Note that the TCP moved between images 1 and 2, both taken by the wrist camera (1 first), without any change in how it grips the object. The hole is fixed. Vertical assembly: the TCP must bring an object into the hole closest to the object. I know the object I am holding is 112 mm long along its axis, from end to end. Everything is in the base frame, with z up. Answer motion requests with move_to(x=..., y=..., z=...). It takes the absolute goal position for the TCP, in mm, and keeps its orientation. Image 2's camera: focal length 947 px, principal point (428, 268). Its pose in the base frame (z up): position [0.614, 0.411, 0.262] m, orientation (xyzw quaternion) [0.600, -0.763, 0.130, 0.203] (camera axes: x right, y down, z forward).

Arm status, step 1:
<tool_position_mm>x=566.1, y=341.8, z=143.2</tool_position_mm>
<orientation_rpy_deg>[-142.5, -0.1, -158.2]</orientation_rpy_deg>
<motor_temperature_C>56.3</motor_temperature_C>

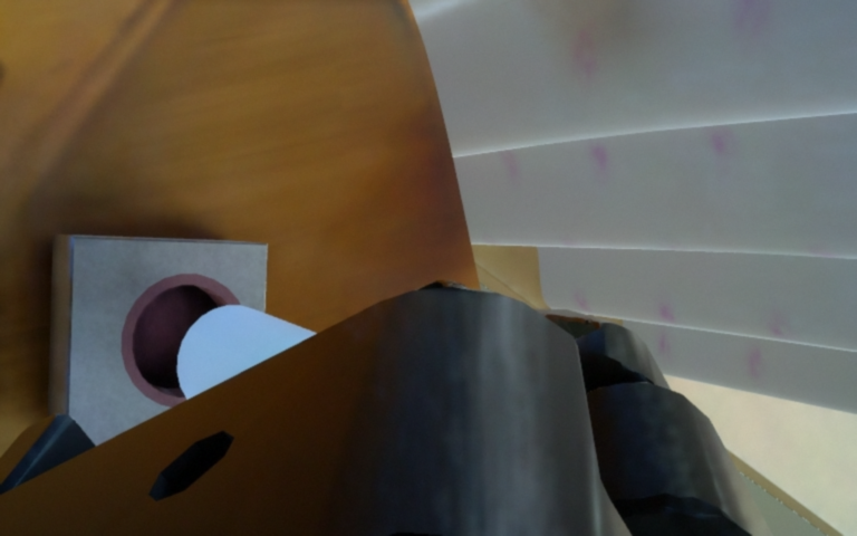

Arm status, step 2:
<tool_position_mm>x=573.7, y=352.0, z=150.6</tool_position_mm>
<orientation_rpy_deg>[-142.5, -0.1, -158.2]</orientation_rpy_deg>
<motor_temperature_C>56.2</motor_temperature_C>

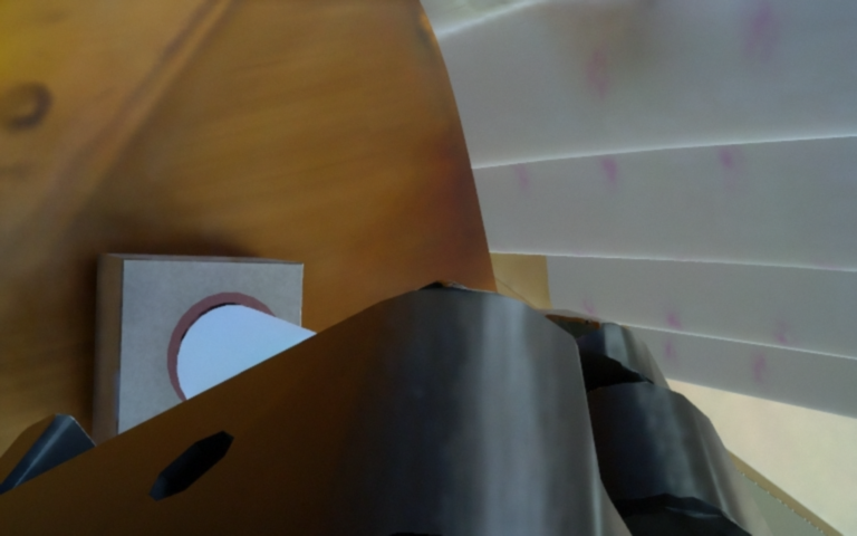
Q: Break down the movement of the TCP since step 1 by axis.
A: x=7.6, y=10.2, z=7.4
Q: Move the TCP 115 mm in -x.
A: move_to(x=458.7, y=352.0, z=150.6)
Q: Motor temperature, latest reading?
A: 56.2 C
